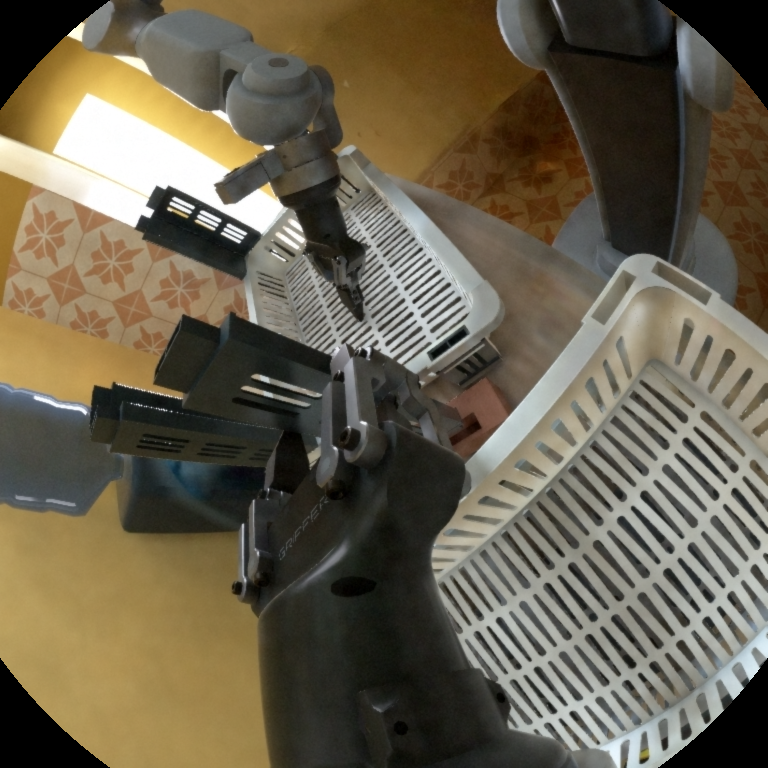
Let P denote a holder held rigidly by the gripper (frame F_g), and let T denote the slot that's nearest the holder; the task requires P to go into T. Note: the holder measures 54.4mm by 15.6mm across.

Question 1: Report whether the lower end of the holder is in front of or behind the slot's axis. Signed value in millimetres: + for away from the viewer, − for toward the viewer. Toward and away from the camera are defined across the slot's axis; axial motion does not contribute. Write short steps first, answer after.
Leading end at [444, 434], slot at [452, 435]
Gap along the axis ≈ 4.1 mm
Pushed straight in, it lands at [446, 434]
Its miss has a component of 6.1 px away from the viewer
Scale that way ≈ 1.0 px/mm
Offset = 6.1 / 1.0 = 6.1 mm
So: 6.1

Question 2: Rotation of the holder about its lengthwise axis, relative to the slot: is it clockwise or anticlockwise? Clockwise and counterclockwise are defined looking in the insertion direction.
clockwise

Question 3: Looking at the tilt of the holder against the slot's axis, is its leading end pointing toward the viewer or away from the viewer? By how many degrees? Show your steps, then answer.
If it were straight, the holder would be seen about 25° from end-on
It's seen about 30° from end-on
Its rear end leans 30 - 25 = 5° away from the viewer, so its leading end points toward the viewer
So: 5° toward

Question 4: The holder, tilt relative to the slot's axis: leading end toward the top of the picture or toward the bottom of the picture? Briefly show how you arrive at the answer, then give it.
Leading end at [444, 434]
50 mm back along its center line: [412, 425]
If it were straight, that would be at [417, 428]
The difference has a component of 2.0 px toward the top of the picture
At about 1.3 px/mm, that's 2.0 / 1.3 = 1.5 mm
Its rear end leans asin(1.5 / 50) = 2° that way, so its leading end points toward the bottom of the picture
So: down
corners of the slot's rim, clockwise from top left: [424, 443], [473, 411], [482, 427], [431, 458]
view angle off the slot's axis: 24°
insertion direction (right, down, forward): [0.57, 0.22, 0.79]
